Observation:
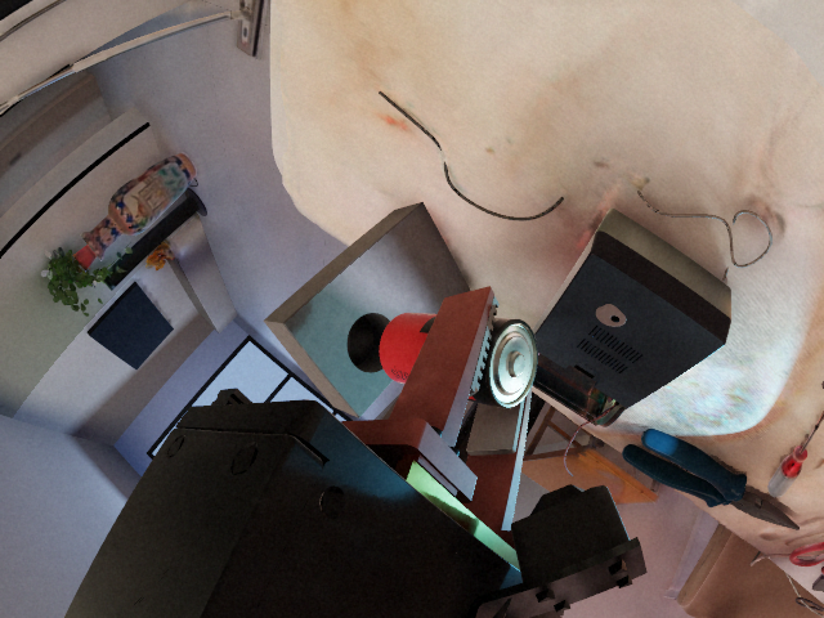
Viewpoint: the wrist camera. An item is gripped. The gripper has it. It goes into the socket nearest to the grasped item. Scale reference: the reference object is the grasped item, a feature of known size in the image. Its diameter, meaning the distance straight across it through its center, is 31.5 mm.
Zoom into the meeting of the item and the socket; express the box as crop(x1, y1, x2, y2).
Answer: crop(310, 220, 610, 520)
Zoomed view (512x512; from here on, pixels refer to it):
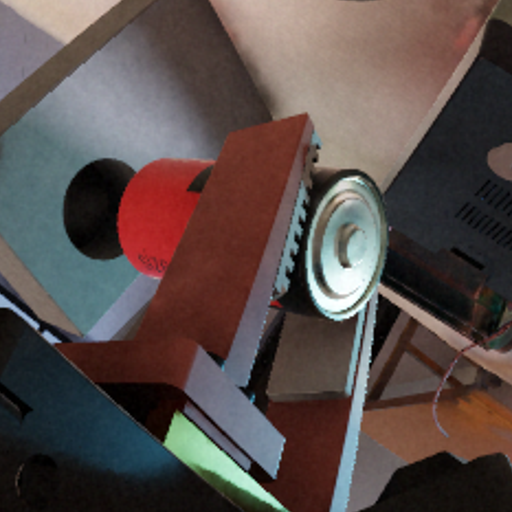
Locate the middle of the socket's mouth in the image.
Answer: [107, 209]
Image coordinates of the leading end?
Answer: [165, 218]
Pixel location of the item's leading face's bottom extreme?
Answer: [156, 277]
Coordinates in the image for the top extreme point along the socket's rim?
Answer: [114, 158]
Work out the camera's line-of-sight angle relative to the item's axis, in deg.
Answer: 41°
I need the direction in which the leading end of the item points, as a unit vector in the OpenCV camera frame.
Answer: [-0.66, -0.03, 0.75]
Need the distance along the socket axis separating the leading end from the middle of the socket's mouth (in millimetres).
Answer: 40.3 mm
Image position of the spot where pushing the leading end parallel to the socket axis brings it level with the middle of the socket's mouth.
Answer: [82, 205]
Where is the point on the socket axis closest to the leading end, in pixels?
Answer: [191, 221]
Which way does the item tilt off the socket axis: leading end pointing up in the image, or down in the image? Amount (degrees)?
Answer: up, 1°
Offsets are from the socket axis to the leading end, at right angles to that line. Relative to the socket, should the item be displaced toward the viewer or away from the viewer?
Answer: Away from the viewer
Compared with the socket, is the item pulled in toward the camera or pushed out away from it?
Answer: Pulled in
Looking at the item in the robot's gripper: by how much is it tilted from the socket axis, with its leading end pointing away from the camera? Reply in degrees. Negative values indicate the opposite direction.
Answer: -1
